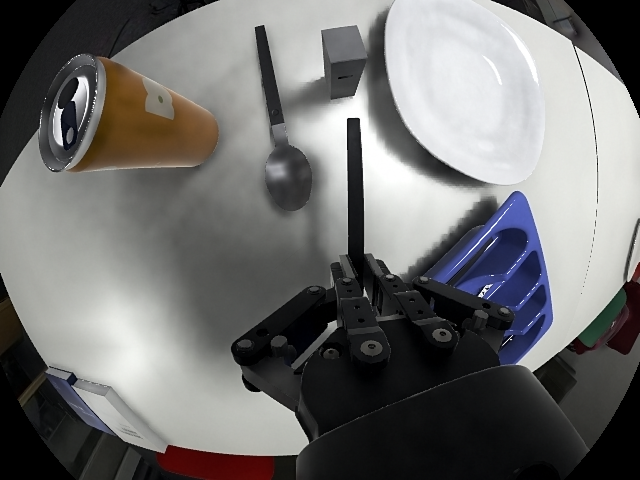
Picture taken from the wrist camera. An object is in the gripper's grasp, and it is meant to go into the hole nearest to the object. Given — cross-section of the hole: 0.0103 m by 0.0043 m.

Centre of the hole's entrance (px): [345, 77]
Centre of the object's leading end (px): [353, 117]
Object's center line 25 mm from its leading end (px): [354, 154]
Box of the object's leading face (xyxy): [346, 117, 359, 118]
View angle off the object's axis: 76°
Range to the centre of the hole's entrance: 17.6 cm
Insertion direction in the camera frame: [-0.22, -0.93, -0.28]
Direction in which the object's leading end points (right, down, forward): [-0.03, -0.96, -0.26]
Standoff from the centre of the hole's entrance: 32 mm
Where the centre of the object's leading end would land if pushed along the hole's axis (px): [342, 74]

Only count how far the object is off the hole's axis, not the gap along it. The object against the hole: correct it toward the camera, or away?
away

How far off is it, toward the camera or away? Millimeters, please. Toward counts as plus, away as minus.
+7 mm

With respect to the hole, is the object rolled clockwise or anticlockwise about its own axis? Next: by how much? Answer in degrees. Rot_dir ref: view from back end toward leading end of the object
Unclear from this view: probably between 8° clockwise and 27° anticlockwise. I'd look again from closer, or from another side.

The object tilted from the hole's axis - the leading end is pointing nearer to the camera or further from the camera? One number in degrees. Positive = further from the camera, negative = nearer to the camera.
4

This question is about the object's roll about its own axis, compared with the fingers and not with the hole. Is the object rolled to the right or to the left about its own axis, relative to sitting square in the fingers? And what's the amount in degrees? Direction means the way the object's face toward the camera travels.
Can't tell exactly from this view: probably between 28° left and 6° right. I'd look again from closer, or from another side.

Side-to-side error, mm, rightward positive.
-2 mm

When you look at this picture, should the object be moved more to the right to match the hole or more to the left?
right

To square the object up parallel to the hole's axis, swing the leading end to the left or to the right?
Left
